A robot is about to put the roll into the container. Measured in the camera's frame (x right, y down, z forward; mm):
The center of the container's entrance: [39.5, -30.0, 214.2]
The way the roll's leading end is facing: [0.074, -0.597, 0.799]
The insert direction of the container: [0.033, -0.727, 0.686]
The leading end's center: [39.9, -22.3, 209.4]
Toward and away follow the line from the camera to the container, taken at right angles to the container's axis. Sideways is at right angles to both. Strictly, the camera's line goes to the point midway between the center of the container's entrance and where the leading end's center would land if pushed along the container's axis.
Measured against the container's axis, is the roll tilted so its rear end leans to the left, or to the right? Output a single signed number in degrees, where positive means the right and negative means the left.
0

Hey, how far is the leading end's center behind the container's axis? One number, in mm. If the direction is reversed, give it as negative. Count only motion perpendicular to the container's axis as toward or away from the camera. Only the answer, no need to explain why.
2.0

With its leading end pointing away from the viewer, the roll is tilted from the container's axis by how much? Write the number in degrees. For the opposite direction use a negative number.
10
